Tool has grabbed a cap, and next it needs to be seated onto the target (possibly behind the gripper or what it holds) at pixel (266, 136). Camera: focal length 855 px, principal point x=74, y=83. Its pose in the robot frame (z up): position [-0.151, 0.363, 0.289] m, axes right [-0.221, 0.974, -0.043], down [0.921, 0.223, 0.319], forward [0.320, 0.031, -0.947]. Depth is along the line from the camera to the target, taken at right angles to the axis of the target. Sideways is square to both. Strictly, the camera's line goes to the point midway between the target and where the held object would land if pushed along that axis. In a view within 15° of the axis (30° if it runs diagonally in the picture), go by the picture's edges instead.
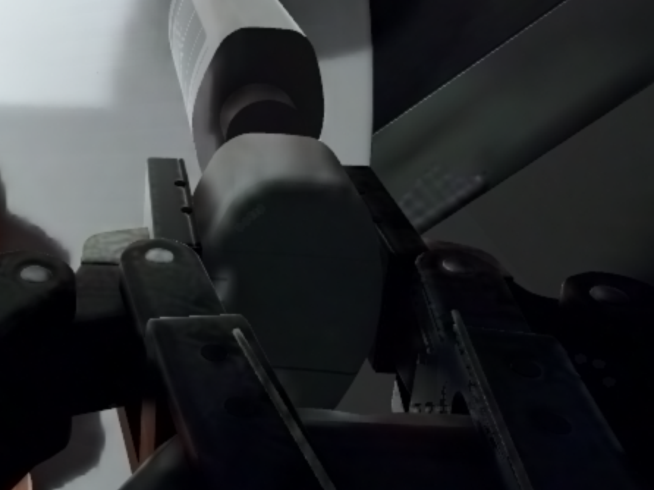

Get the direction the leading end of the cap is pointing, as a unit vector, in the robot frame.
[0.01, 0.00, -1.00]

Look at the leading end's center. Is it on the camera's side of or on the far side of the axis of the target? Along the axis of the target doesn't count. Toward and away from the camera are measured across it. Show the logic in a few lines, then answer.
Leading end at x=264, y=248, target at x=266, y=136
Gap along the axis ≈ 42.2 mm
Pushed straight on, it lands at x=233, y=156
Its miss has a component of 7.1 px away from the camera
Scale that way ≈ 4.04 px/mm
Offset = 7.1 / 4.04 = 1.8 mm
=> far side

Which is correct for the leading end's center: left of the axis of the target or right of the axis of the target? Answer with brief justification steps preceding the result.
Leading end at x=264, y=248, target at x=266, y=136
Gap along the axis ≈ 42.2 mm
Pushed straight on, it lands at x=233, y=156
Its miss has a component of 37.5 px left
Scale that way ≈ 4.45 px/mm
Offset = 37.5 / 4.45 = 8.4 mm
=> left

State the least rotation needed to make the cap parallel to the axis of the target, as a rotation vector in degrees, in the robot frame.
[0, 0, 0]
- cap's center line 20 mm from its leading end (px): x=285, y=310
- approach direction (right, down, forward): [0.04, -0.32, 0.95]
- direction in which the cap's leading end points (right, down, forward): [0.04, -0.31, 0.95]
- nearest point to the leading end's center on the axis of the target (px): x=305, y=225
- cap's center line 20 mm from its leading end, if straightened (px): x=284, y=311
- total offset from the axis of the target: 8.6 mm
